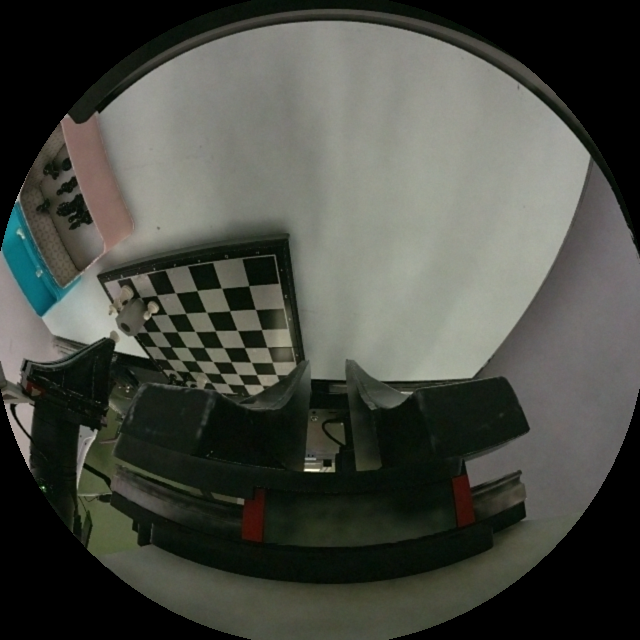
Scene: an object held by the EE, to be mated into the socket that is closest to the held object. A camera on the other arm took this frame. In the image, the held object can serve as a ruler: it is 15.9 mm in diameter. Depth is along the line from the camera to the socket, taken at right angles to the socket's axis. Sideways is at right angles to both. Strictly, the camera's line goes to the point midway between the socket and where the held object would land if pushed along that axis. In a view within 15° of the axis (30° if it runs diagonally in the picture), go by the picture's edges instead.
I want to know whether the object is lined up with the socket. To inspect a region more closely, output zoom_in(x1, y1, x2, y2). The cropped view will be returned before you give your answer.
zoom_in(70, 290, 170, 390)
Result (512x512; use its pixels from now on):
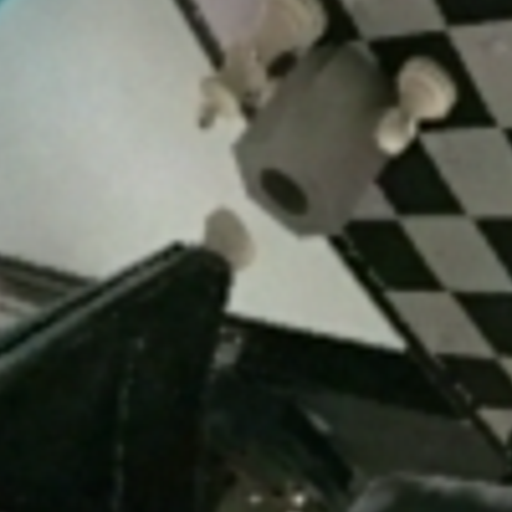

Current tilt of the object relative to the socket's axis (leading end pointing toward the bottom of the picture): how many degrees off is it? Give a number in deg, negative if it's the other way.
17

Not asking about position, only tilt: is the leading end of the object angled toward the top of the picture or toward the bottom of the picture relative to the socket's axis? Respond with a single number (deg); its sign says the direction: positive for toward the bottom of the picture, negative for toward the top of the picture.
17

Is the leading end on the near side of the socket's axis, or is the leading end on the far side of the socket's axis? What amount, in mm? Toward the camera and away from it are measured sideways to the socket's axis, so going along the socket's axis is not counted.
Unclear from this view: probably between 4.0 mm to the near side and 8.0 mm to the far side. A closer look or another angle would help.

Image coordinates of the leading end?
[236, 235]

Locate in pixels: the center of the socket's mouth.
[283, 192]

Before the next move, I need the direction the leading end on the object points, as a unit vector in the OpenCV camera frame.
[0.12, -0.45, 0.89]

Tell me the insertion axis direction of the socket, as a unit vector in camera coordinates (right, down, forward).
[0.00, -0.67, 0.74]

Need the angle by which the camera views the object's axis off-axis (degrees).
65

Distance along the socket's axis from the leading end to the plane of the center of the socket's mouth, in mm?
18.1 mm

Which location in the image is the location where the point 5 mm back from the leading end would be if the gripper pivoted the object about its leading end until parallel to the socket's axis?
[225, 250]

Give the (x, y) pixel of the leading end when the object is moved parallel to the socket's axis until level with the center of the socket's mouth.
[272, 182]
